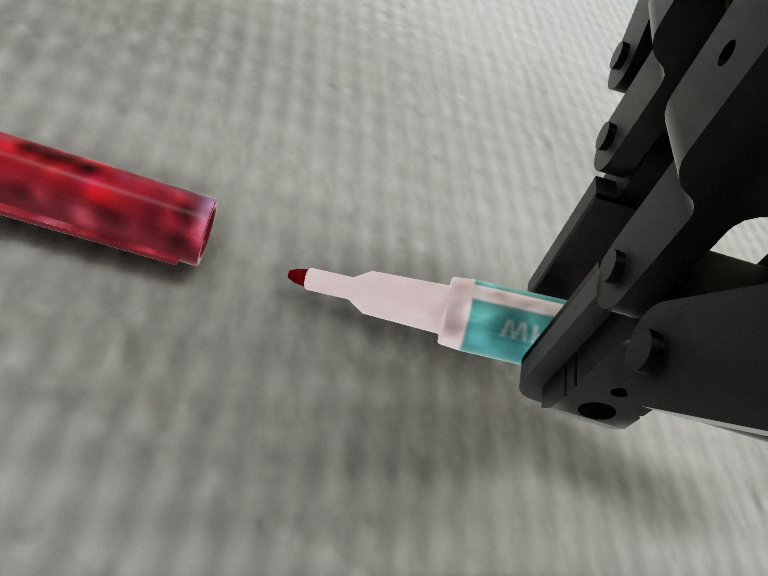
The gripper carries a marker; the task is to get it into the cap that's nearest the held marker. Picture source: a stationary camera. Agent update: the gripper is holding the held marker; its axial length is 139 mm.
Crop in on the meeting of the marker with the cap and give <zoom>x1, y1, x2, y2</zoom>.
<zoom>110, 90, 420, 400</zoom>
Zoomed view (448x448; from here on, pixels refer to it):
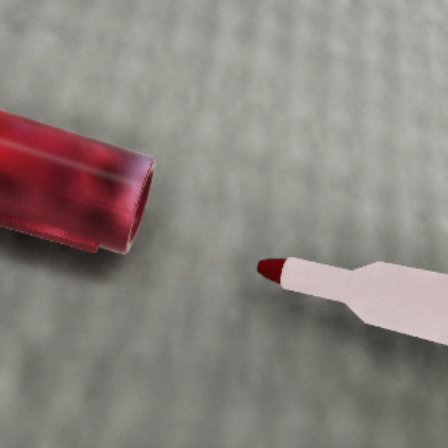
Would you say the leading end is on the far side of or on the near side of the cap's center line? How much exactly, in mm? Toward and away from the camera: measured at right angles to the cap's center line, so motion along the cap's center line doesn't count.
Can't tell exactly from this view: probably between 1.0 mm to the near side and 10.0 mm to the far side. A closer look or another angle would help.
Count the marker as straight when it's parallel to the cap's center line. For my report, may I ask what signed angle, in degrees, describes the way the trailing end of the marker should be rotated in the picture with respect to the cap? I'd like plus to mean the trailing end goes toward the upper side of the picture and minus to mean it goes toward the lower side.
-4°
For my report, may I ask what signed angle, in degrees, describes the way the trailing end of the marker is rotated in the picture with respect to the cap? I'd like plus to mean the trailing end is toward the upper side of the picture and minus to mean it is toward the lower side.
+4°
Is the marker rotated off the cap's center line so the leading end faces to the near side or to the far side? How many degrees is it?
21 deg to the far side
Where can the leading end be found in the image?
(258, 266)
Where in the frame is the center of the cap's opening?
(141, 206)
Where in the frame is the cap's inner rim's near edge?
(138, 204)
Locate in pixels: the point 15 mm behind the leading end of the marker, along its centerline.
(348, 286)
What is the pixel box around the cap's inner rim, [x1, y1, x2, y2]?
[129, 170, 152, 242]
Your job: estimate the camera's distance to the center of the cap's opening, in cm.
12.2 cm
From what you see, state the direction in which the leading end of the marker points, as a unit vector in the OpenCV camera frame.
[-0.97, -0.22, 0.10]
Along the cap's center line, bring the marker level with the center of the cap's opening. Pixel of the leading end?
(135, 229)
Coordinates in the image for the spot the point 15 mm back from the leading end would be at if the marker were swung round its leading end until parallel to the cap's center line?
(346, 292)
